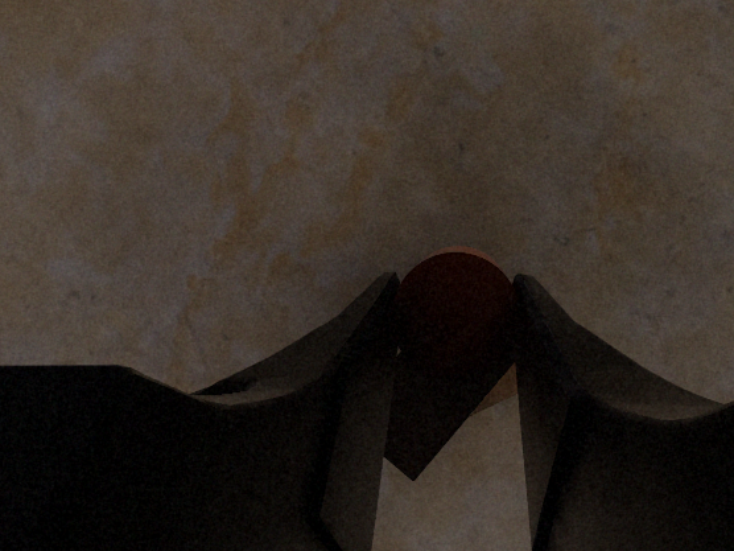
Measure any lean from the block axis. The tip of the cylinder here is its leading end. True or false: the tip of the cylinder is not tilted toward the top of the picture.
True
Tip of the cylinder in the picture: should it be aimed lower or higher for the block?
higher
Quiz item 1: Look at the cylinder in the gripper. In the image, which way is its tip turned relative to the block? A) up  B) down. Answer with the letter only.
B
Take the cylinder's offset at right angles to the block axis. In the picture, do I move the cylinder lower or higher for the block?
Move it lower in the picture.
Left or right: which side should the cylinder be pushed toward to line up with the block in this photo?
left
